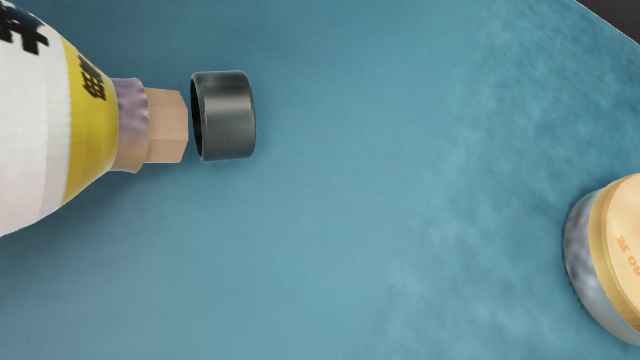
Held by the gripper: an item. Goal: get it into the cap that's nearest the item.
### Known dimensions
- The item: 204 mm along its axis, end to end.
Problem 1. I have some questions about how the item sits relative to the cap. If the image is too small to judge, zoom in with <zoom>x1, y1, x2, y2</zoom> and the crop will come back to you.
<zoom>0, 0, 270, 270</zoom>
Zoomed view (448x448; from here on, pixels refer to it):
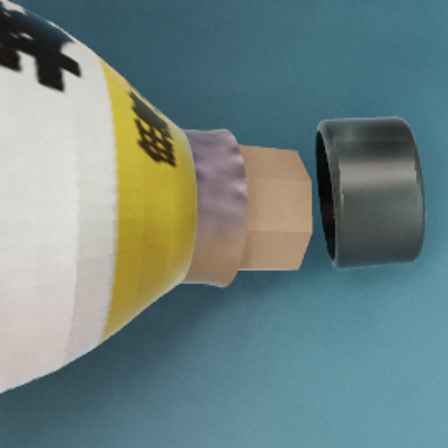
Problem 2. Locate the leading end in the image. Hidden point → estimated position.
(288, 212)
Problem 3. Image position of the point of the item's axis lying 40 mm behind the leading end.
(52, 200)
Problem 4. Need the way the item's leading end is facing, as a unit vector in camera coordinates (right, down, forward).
[0.78, -0.02, 0.63]
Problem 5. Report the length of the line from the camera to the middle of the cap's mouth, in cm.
16.1 cm
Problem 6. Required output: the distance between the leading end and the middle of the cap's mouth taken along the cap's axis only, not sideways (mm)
7.3 mm
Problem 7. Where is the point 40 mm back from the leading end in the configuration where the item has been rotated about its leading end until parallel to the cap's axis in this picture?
(57, 229)
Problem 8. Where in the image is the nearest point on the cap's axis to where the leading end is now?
(287, 199)
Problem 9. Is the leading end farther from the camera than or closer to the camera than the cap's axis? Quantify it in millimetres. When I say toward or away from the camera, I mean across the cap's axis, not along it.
Can't tell exactly from this view: somewhere between 7.0 mm closer and 6.0 mm farther. A closer look or another angle would help.
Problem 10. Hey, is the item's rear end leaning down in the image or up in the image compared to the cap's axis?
up
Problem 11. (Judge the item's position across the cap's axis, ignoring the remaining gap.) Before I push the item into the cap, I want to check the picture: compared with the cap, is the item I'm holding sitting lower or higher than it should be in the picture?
lower
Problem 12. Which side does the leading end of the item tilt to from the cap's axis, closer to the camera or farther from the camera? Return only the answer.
farther
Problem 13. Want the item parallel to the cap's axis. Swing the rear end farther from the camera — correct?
yes
